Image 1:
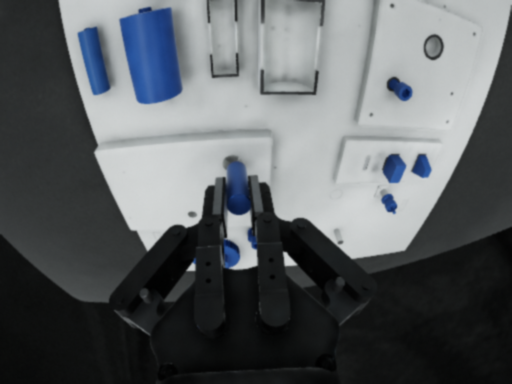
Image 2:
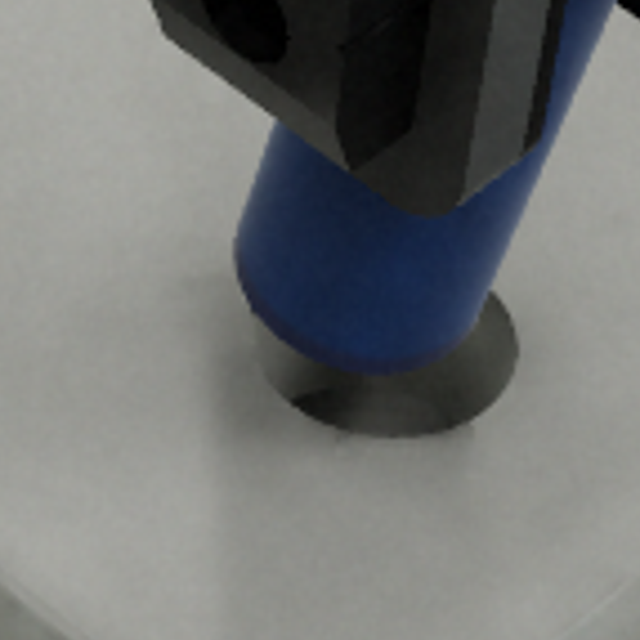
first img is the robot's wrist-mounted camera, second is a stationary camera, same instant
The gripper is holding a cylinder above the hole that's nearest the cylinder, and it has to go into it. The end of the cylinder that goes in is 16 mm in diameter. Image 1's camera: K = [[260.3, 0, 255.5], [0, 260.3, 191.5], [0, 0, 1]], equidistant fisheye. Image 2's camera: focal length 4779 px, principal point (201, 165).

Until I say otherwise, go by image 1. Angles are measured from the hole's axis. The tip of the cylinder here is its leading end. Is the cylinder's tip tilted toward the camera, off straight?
No.

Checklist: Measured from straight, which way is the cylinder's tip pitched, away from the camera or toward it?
The tip is pitched 12° away from the camera.

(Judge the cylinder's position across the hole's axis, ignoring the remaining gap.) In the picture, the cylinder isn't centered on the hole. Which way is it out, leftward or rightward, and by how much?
Rightward, 3.0 mm
